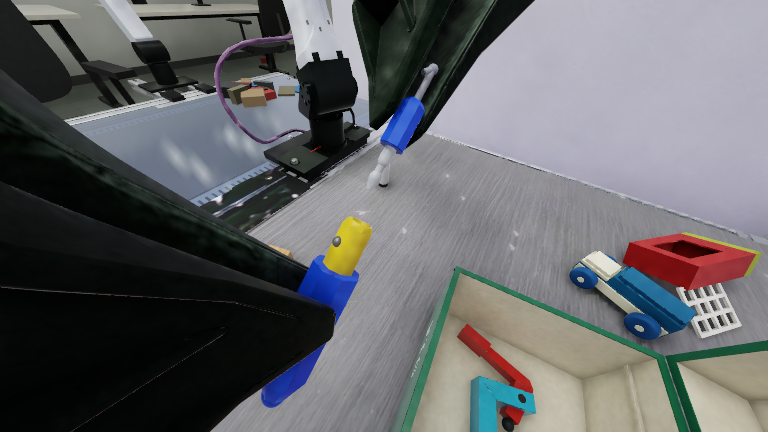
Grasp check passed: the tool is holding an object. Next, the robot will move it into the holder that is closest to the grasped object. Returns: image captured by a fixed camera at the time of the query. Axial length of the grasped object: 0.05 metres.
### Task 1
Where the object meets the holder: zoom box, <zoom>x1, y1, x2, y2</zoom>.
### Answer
<zoom>270, 100, 450, 280</zoom>
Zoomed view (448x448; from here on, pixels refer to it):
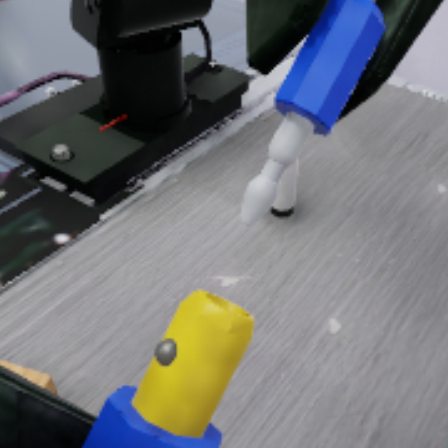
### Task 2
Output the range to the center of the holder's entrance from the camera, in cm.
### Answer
8.1 cm
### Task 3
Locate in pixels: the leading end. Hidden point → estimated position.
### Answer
(244, 224)
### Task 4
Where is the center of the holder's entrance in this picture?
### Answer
(225, 304)
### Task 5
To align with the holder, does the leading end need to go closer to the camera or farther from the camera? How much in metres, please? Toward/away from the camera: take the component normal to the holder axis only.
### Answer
Unclear from this view: probably between 0.0060 m closer and 0.0090 m farther. A closer look or another angle would help.
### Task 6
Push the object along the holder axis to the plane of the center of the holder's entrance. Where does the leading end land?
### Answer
(208, 295)
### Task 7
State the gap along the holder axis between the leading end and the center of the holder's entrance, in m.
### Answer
0.0114 m
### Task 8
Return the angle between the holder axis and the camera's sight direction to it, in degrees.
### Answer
84°
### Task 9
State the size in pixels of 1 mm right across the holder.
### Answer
7.1
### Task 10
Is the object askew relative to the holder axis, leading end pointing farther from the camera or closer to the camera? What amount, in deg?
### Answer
0°
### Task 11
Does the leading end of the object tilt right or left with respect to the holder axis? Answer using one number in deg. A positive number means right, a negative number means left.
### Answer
-1
